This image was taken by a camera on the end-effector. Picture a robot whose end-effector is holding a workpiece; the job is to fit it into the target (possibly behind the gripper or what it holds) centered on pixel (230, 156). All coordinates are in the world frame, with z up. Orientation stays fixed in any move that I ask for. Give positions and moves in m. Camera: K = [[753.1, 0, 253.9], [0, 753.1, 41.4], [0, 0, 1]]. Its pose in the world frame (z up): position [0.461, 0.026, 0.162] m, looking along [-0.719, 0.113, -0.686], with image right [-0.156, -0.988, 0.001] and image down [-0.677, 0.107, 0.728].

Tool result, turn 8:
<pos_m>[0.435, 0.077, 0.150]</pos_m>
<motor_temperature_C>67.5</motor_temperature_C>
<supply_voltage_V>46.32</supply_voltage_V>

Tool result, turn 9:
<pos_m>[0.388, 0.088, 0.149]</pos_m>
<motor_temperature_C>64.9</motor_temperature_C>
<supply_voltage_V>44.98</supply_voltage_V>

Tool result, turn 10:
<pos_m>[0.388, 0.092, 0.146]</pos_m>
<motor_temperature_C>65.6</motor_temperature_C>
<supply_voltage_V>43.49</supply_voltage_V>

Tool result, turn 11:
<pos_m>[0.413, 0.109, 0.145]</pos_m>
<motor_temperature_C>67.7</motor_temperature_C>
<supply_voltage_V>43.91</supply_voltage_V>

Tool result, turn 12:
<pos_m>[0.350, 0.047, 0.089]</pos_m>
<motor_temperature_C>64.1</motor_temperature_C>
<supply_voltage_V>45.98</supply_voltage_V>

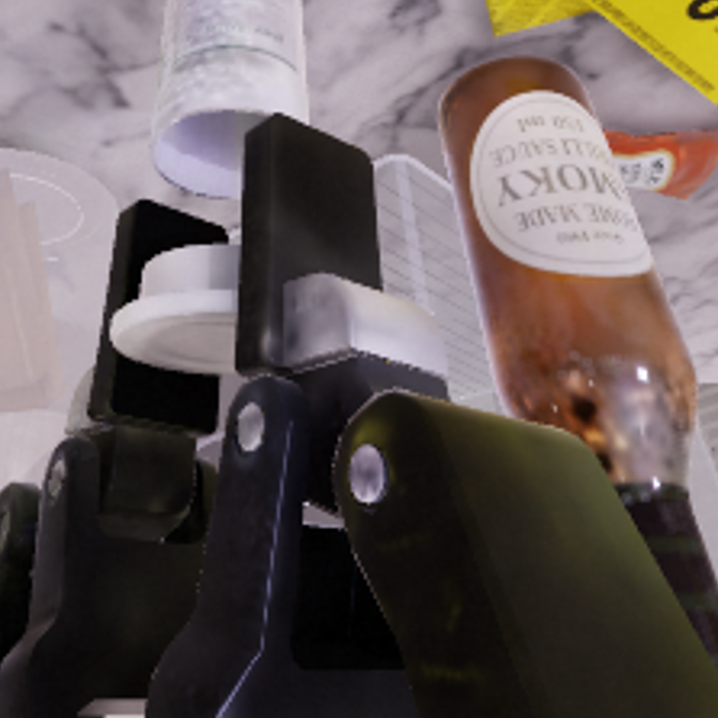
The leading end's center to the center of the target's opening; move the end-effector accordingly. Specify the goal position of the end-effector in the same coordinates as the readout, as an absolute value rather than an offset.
[0.349, 0.047, 0.065]
